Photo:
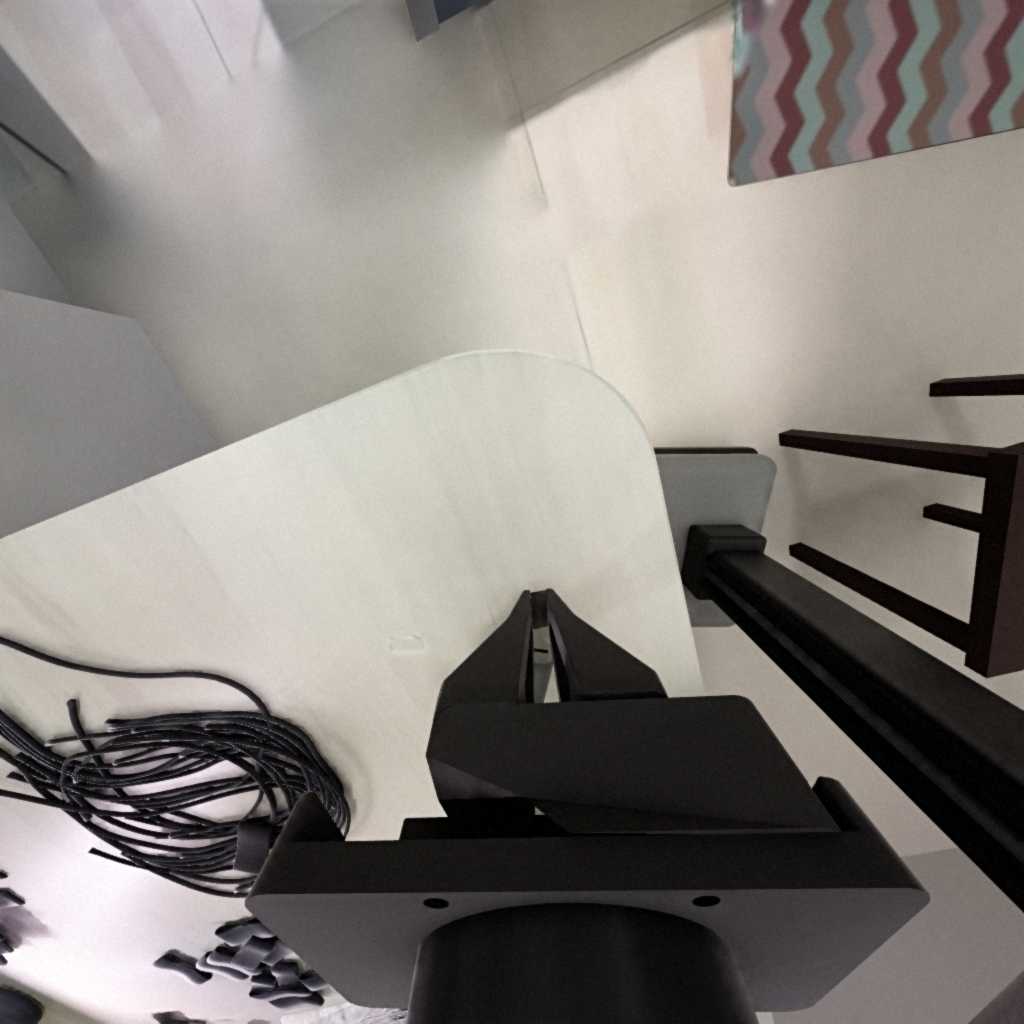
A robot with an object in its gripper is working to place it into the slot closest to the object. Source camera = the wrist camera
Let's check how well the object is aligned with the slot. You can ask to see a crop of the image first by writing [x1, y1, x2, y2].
[470, 580, 580, 690]
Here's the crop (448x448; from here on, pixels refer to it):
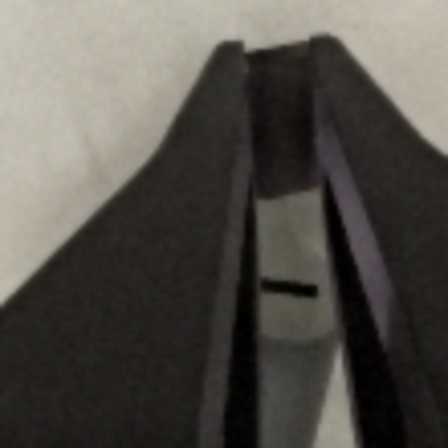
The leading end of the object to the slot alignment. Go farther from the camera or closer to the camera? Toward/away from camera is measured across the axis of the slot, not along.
Farther
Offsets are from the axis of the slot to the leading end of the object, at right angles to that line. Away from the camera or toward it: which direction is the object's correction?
Away from the camera.
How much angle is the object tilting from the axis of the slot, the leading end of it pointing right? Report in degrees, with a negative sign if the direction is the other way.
14.0
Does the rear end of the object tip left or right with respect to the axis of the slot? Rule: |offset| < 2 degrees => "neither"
Left
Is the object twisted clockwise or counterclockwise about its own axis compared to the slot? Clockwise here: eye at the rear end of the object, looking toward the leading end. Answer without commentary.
Counterclockwise
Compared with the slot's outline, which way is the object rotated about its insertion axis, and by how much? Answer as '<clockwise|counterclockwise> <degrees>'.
counterclockwise 8.6
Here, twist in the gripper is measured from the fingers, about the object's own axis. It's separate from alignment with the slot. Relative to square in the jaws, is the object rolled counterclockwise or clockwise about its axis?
Counterclockwise
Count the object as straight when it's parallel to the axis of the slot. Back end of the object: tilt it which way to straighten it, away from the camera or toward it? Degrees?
Away from the camera, 5.1°
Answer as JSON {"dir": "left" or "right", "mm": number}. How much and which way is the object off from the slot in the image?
{"dir": "left", "mm": 1.6}
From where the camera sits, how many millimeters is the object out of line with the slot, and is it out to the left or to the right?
1.6 mm, to the left
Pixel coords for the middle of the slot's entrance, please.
(280, 286)
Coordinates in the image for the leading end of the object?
(288, 192)
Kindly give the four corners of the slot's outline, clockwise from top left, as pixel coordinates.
(240, 275), (317, 285), (319, 298), (241, 288)
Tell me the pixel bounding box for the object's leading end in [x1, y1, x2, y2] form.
[252, 182, 323, 202]
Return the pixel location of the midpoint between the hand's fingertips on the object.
(279, 80)
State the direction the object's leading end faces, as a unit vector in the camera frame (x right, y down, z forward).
[0.11, 0.93, 0.35]
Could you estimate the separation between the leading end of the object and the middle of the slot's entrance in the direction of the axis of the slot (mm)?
16.0
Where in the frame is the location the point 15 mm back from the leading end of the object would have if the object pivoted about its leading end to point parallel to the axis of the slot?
(311, 86)
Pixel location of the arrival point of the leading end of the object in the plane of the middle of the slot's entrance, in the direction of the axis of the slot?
(264, 298)
